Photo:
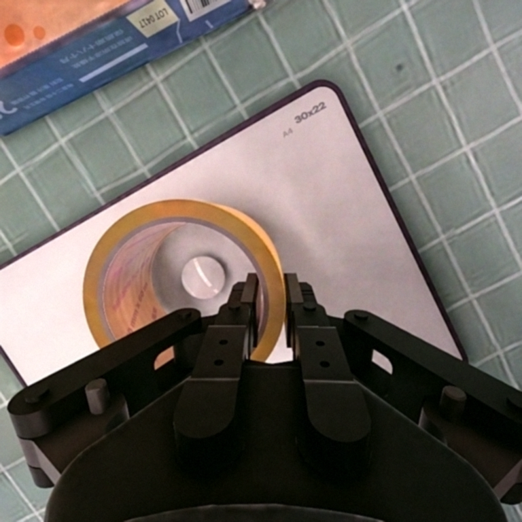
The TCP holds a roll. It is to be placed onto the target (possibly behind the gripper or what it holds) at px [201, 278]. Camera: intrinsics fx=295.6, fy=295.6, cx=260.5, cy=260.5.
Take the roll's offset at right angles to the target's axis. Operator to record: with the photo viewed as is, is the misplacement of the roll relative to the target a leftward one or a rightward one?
Rightward
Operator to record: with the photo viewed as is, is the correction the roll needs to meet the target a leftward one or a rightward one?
Leftward
